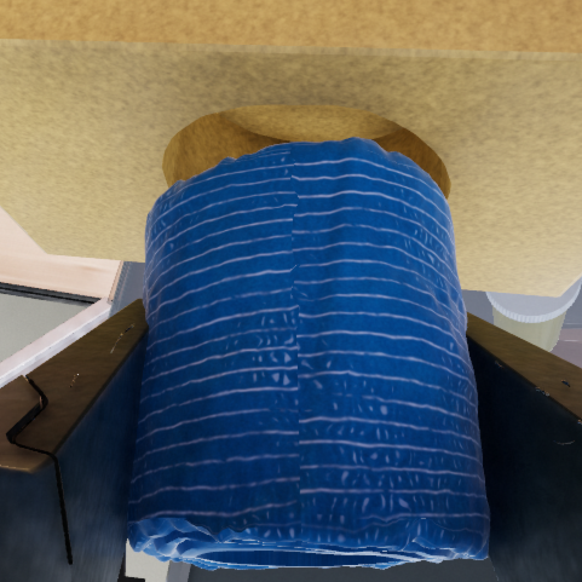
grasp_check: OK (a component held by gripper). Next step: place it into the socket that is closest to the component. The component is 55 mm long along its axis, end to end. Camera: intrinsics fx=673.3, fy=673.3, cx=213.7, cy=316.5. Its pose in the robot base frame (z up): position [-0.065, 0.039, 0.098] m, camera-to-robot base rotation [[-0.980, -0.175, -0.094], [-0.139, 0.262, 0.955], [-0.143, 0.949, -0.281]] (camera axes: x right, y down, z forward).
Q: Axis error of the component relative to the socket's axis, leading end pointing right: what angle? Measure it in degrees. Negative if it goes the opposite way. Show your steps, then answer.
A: Leading end at (293,217)
50 mm back along its center line: (300,526)
If it were straight, that would be at (256,524)
The difference has a component of 42.9 px right
At about 7.01 px/mm, that's 42.9 / 7.01 = 6.1 mm
Its back end leans asin(6.1 / 50) = 7° that way, so its leading end points left
So: -7

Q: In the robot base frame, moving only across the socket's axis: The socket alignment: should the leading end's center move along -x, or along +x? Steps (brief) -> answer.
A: Move right ≈ 0.4 mm, along [-0.98, -0.20, 0.00]
Move to the far side ≈ 6.1 mm, along [-0.20, 0.98, 0.00]
x: 0.4 × -0.98 + 6.1 × -0.2 = -1.6 mm
So: -x

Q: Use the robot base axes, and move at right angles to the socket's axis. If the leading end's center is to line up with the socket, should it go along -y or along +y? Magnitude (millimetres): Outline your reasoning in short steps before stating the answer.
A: Move right ≈ 0.4 mm, along [-0.98, -0.20, 0.00]
Move to the far side ≈ 6.1 mm, along [-0.20, 0.98, 0.00]
y: 0.4 × -0.2 + 6.1 × 0.98 = 5.9 mm
So: 5.9 mm +y

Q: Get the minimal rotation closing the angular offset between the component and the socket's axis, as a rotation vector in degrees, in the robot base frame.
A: [-7, 6, 0]

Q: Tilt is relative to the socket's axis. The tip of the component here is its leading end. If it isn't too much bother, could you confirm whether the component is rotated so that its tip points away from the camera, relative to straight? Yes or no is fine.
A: Yes

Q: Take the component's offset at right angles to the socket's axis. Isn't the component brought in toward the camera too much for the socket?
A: Yes

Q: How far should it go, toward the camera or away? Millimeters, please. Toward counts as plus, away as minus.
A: -6.1 mm

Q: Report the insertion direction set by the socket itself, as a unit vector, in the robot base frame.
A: [0.00, 0.00, -1.00]

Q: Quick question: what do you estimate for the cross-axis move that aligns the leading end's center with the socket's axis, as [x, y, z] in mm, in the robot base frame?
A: [-1.6, 5.9, 0.0]
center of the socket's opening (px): (299,186)
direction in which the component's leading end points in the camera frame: [0.03, -0.92, 0.39]
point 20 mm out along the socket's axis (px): (287,290)
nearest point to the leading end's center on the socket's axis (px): (294,233)
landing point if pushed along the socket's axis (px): (299,169)
